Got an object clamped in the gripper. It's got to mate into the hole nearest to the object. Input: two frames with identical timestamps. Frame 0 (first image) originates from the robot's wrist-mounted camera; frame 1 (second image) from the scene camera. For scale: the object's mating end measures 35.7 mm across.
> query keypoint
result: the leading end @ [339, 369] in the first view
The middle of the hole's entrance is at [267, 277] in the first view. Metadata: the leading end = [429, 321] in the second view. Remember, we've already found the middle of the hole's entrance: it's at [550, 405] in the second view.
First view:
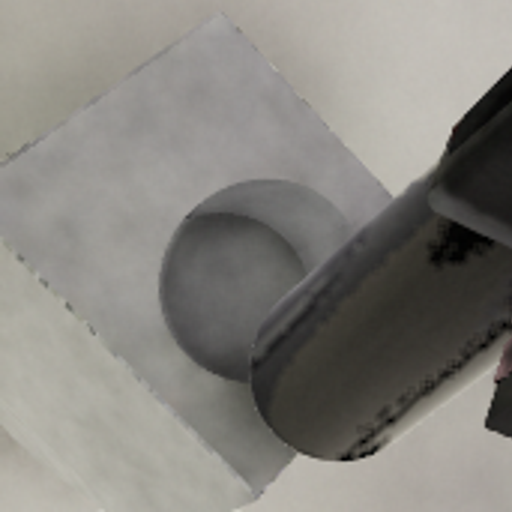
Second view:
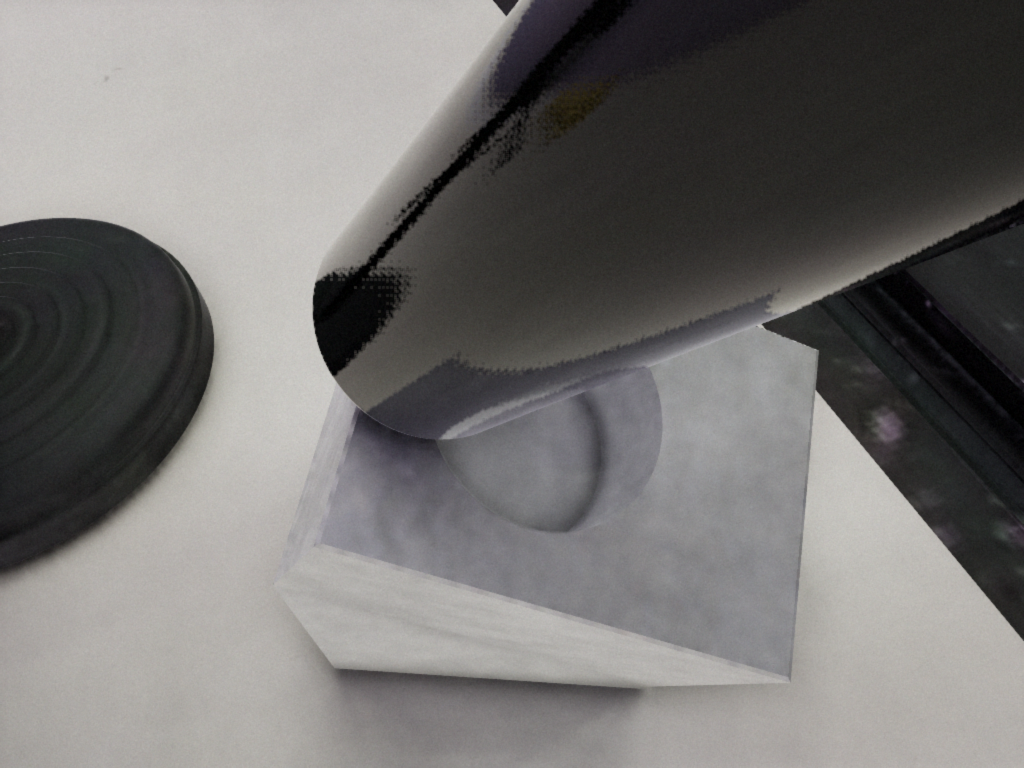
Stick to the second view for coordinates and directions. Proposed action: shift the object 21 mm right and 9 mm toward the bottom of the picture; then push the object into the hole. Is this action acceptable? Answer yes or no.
No. Tilt the object's rear end 5° left and 6° toward the top of the picture, pivoting on its leading end. Then make that move, and push it straight in.
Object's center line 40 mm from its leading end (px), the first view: [441, 285]
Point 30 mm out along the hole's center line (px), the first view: [341, 231]
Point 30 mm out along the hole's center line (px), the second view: [642, 337]
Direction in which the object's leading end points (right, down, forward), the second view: [-0.43, 0.20, 0.88]
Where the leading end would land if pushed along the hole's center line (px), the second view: [421, 332]
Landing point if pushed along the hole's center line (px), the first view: [328, 375]
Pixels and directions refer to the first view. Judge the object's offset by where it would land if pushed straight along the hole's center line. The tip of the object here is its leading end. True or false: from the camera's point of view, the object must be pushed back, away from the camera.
False
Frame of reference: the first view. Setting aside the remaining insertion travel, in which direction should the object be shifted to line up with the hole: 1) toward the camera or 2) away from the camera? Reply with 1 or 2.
1
